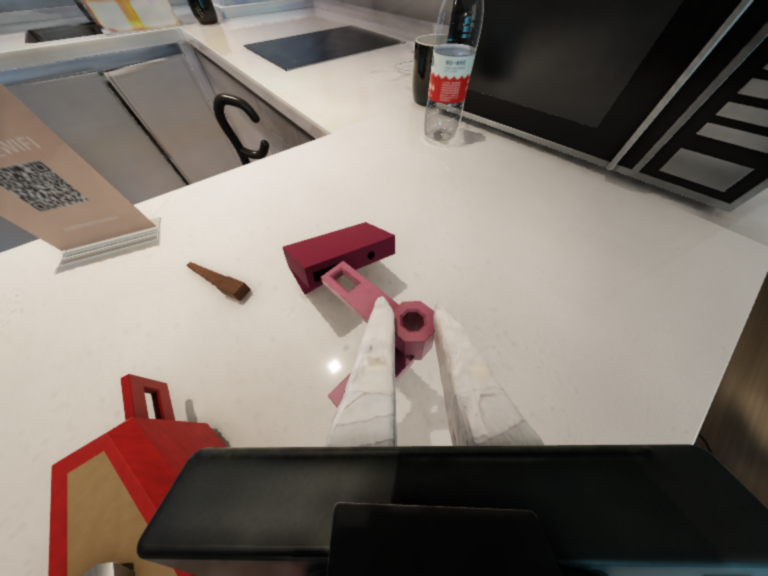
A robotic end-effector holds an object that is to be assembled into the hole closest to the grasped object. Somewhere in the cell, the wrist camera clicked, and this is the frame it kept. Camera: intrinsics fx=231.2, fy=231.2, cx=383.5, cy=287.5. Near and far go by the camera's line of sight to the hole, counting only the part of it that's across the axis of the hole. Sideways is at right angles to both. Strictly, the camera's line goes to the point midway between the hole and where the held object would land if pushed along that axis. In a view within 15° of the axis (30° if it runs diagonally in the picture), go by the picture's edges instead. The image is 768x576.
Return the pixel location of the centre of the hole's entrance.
[326, 272]

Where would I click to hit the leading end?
[333, 272]

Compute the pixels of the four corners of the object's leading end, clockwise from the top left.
[320, 277], [343, 260], [345, 267], [323, 284]

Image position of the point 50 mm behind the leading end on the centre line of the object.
[383, 314]

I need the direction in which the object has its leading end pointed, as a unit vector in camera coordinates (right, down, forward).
[-0.71, -0.55, 0.45]

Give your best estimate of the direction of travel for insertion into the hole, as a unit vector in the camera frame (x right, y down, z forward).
[-0.62, -0.44, 0.65]

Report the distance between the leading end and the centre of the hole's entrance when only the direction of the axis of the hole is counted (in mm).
18 mm

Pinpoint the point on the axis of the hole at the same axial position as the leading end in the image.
[338, 282]

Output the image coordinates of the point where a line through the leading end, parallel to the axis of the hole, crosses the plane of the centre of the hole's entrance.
[321, 262]

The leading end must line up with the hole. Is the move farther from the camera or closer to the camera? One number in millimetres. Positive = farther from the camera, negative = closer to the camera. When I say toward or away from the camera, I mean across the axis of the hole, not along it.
10

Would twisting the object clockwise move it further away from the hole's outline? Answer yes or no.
No

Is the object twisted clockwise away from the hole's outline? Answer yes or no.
No

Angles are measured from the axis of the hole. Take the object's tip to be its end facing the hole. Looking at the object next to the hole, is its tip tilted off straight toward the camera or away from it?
Its tip is tilted off toward the camera.

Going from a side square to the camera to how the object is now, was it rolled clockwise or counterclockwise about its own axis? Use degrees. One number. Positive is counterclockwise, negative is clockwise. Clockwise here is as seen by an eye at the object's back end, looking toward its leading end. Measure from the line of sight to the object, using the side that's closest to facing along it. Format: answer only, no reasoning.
-19
